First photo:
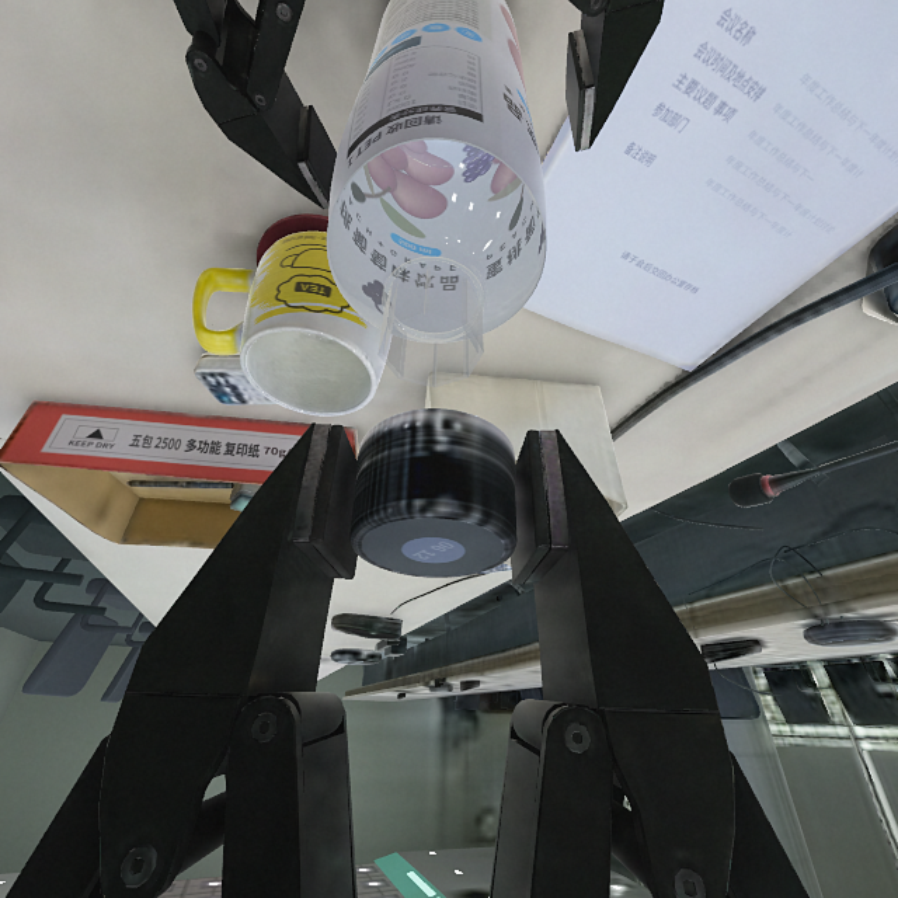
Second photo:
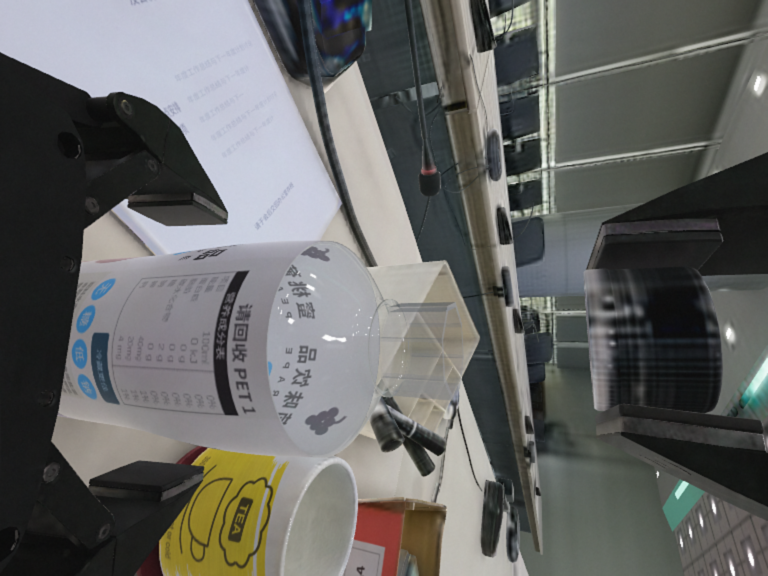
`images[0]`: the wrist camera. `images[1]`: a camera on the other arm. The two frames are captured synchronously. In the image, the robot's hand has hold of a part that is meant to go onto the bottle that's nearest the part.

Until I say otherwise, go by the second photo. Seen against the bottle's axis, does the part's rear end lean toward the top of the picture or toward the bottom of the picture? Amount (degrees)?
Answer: up, 1 deg

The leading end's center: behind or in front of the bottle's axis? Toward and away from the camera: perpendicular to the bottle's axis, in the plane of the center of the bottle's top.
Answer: in front

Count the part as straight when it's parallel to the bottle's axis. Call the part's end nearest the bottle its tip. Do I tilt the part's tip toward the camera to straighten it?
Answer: Yes.

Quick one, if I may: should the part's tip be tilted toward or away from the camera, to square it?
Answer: Toward

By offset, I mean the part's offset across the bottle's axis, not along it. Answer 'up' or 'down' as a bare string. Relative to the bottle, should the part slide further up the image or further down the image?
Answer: down

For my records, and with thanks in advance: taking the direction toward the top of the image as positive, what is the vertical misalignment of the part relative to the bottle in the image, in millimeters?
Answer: +3.3 mm

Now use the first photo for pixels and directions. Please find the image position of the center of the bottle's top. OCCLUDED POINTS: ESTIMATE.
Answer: (430, 353)

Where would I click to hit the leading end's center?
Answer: (436, 458)

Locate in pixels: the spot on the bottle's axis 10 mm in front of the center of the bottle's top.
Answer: (428, 384)

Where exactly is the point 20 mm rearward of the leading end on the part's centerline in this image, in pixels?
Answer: (432, 549)

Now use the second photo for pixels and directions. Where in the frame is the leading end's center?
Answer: (588, 338)

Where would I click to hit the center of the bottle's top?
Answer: (454, 349)

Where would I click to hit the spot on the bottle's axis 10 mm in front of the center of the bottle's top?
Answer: (492, 350)

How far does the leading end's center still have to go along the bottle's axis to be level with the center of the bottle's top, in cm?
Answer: 3.20 cm

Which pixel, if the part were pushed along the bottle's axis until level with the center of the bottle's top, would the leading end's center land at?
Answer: (452, 336)

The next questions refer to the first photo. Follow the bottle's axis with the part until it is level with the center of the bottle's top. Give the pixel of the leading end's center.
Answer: (440, 345)
